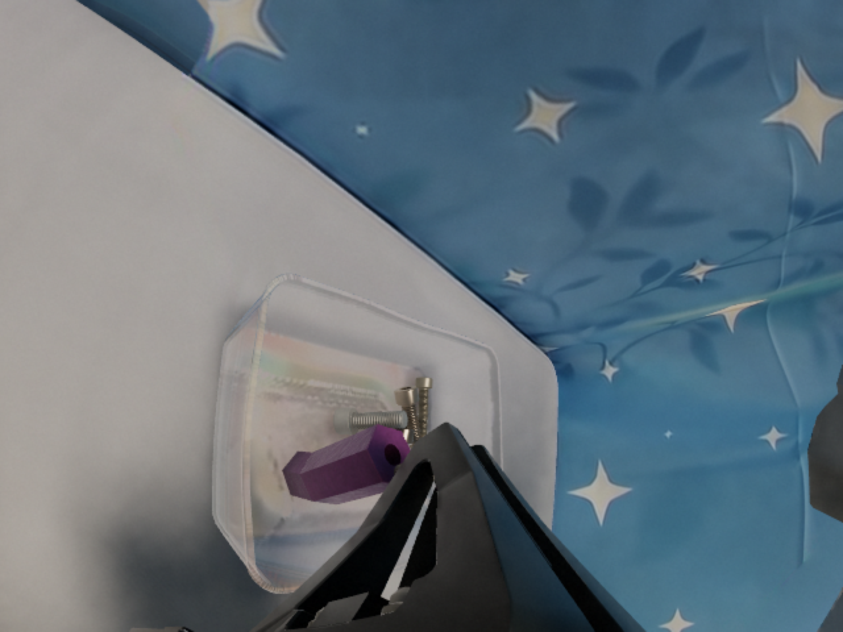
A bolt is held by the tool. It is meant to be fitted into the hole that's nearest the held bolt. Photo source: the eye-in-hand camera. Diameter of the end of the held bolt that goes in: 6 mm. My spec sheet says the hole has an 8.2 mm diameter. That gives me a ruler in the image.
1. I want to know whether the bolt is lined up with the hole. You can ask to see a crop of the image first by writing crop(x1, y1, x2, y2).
crop(340, 390, 480, 530)
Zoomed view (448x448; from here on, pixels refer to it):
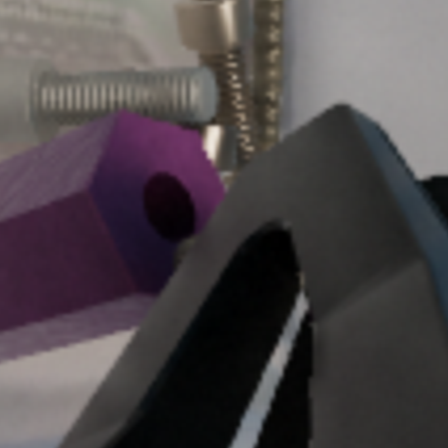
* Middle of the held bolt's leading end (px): [191, 265]
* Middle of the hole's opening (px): [170, 207]
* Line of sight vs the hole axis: 50 deg
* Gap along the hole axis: 2.6 mm
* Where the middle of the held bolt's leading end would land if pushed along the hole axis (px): [174, 271]

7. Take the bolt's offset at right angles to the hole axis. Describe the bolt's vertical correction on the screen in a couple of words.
Move it up

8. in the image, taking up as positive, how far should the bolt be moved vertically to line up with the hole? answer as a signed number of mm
+6.8 mm

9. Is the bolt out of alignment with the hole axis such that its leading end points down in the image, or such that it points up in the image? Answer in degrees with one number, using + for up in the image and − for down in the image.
2

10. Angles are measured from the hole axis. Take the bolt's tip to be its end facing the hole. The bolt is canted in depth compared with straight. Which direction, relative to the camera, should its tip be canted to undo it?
Toward the camera

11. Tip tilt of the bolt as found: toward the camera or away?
As found, the tip is tilted 10° away from the camera.

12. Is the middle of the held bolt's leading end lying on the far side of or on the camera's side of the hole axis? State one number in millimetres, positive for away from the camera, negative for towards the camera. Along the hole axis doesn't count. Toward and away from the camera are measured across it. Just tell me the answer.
-3.0
